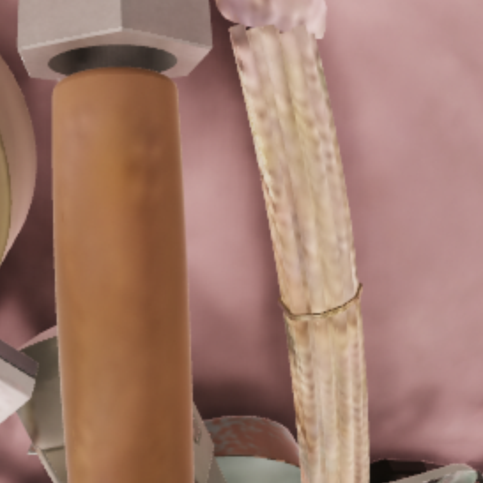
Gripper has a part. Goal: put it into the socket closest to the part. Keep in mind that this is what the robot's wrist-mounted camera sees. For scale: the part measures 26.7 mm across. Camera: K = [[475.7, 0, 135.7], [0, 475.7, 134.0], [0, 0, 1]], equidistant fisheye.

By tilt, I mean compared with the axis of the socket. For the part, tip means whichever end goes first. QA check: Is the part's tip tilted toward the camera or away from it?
The tip is tilted 6° away from the camera.
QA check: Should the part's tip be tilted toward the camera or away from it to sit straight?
The tip should be tilted 6° toward the camera.
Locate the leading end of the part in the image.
[114, 86]
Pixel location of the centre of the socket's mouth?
[112, 64]
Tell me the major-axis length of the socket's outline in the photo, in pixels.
129 px
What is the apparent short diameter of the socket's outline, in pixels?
34 px
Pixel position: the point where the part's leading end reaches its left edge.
[53, 88]
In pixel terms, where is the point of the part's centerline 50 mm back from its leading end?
[123, 325]
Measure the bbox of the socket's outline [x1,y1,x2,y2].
[48, 44, 177, 79]
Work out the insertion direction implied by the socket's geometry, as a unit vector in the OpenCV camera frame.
[-0.04, -0.99, 0.12]
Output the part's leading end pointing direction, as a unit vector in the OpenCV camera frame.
[-0.04, -0.97, 0.22]
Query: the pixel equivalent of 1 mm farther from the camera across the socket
1.2
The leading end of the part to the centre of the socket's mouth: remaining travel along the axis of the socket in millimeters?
4 mm
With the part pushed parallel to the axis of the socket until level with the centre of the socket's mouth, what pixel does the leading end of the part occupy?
[114, 66]
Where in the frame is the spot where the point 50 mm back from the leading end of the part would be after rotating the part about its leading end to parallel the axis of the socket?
[123, 319]
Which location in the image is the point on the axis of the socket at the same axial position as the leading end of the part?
[113, 84]
